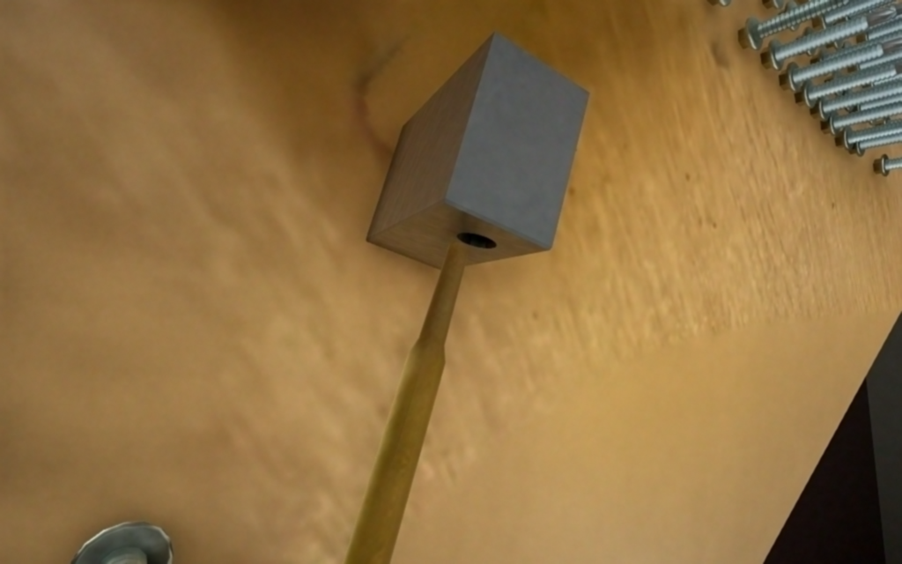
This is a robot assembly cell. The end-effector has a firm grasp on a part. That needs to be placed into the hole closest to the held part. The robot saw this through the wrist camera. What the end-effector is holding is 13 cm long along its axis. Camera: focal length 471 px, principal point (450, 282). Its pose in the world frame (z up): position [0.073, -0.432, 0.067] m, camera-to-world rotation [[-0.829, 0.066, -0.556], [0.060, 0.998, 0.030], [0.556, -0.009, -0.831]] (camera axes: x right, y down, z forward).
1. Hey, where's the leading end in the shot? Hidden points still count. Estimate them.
(459, 246)
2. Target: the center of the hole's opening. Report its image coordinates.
(476, 240)
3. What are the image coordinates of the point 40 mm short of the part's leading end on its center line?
(387, 492)
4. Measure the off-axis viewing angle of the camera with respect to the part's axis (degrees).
69.8 degrees
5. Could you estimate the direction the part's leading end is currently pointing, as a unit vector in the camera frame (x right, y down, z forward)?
[0.27, -0.92, 0.27]
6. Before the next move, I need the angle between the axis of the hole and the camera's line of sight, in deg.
73.4 degrees
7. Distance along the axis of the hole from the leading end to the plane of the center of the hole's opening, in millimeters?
1.8 mm
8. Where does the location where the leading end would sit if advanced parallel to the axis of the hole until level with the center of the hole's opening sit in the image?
(462, 236)
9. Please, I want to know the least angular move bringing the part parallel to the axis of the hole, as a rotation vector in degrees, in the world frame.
[-4, 2, 3]
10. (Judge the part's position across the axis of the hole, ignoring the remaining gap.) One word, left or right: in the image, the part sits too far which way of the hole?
left
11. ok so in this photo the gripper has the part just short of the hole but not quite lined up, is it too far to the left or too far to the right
too far to the left
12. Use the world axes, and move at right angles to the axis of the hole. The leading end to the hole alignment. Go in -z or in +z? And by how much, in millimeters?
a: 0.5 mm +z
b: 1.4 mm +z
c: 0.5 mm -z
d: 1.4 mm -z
b
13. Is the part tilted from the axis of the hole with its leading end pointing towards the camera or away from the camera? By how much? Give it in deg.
away, 4.9 degrees
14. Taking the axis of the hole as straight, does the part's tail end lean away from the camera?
no
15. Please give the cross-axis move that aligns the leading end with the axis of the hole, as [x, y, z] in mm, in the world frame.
[-2.0, 0.8, 1.4]
